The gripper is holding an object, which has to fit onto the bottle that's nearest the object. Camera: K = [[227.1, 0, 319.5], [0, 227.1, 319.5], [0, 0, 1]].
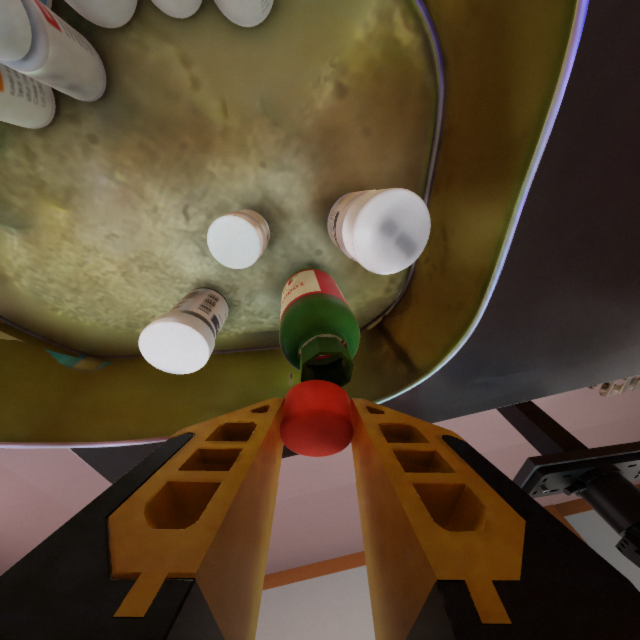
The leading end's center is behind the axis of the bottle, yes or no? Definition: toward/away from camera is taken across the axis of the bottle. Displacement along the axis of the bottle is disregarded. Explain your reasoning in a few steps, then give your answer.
Leading end at (316, 403), bottle at (326, 373)
Gap along the axis ≈ 2.6 mm
Pushed straight on, it lands at (316, 398)
Its miss has a component of 22.9 px away from the viewer
Scale that way ≈ 1.79 px/mm
Offset = 22.9 / 1.79 = 12.8 mm
So: yes
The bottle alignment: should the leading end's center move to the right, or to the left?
right
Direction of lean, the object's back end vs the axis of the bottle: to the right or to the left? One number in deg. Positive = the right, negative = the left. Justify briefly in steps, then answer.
Leading end at (316, 403)
10 mm back along its center line: (316, 424)
If it were straight, that would be at (319, 424)
The difference has a component of 3.3 px to the left
At about 2.66 px/mm, that's 3.3 / 2.66 = 1.2 mm
Its back end leans asin(1.2 / 10) = 7° that way, so its leading end points to the right
So: -7
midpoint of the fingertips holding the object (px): (318, 408)
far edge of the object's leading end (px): (321, 425)
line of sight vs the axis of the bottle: 42°
